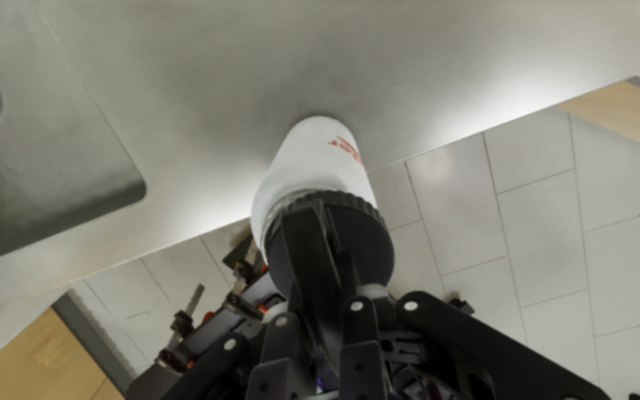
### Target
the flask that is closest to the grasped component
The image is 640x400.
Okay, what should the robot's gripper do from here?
Shift the grasped component 10.9 mm to the left and 4.9 mm away from the viewer. Then guide it straight on.
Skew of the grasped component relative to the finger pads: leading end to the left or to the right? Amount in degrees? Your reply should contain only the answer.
right, 1.3°
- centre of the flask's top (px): (311, 248)
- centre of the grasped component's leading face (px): (330, 243)
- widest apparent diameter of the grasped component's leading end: 117 px
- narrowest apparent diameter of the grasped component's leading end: 101 px
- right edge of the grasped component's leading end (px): (389, 246)
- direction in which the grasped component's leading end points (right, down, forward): [0.05, -0.38, 0.92]
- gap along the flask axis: 2.0 mm
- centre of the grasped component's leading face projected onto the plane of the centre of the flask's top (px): (330, 241)
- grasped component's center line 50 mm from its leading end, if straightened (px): (331, 298)
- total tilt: 1.6°
